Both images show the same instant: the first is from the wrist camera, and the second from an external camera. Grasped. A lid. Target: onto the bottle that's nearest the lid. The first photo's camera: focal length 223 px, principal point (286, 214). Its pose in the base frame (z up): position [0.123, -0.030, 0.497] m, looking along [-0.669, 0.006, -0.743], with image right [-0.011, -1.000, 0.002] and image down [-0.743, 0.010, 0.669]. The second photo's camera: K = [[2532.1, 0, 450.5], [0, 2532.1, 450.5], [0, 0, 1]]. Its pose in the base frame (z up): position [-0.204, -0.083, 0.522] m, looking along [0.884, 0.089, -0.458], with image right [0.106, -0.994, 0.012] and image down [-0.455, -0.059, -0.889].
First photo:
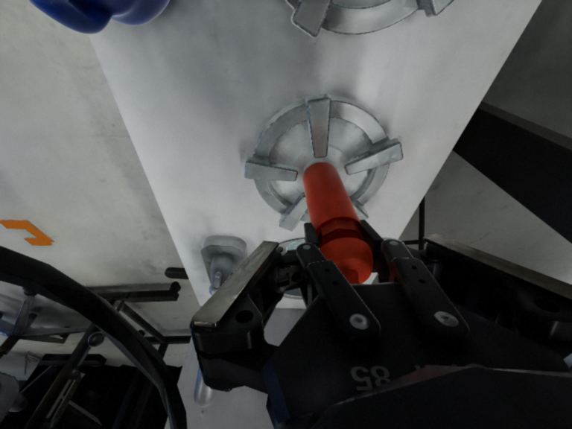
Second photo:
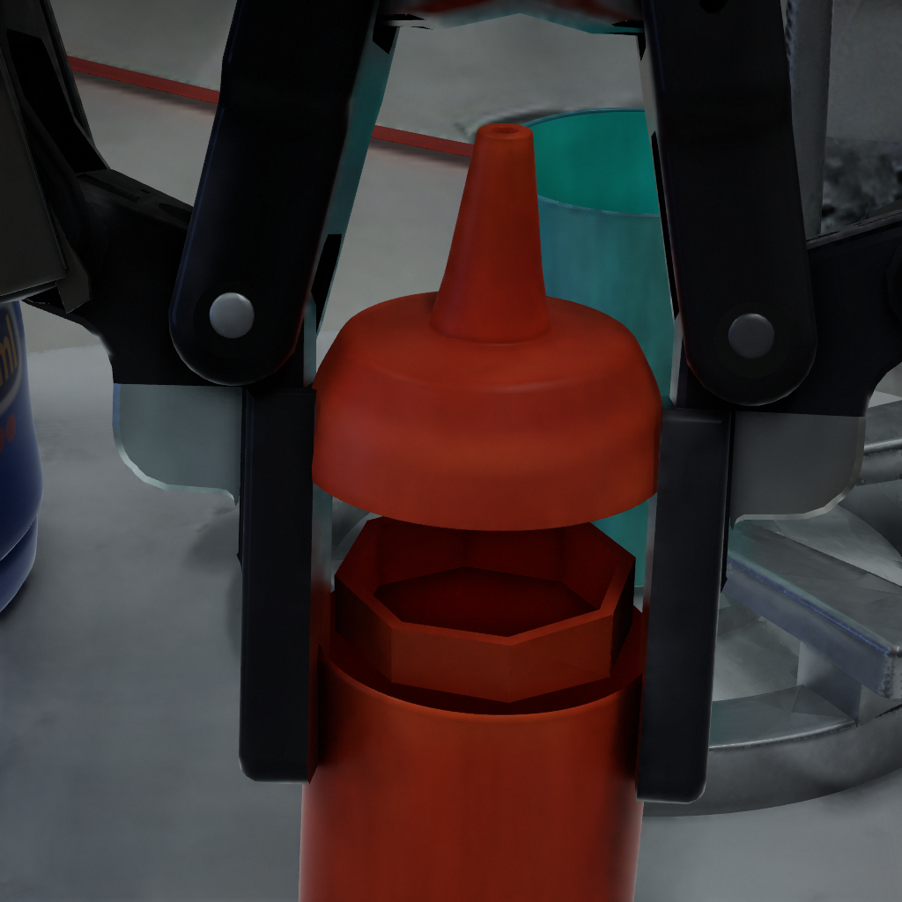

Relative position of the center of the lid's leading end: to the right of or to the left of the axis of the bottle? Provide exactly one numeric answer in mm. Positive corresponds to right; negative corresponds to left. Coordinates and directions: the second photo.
-0.6
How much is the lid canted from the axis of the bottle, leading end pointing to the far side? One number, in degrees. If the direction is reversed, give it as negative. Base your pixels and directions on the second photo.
-5
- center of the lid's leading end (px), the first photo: (342, 257)
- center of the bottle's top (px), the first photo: (340, 243)
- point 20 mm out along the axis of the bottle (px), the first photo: (346, 269)
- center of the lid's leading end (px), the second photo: (483, 460)
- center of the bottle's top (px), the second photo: (487, 566)
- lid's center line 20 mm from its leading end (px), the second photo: (488, 261)
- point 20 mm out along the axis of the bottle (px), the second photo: (491, 381)
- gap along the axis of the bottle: 11.6 mm
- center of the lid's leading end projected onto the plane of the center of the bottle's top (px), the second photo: (481, 566)
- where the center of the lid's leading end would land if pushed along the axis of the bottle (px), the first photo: (339, 243)
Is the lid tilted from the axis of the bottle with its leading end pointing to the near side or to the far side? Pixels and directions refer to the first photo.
far side
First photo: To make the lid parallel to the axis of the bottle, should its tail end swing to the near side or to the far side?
far side
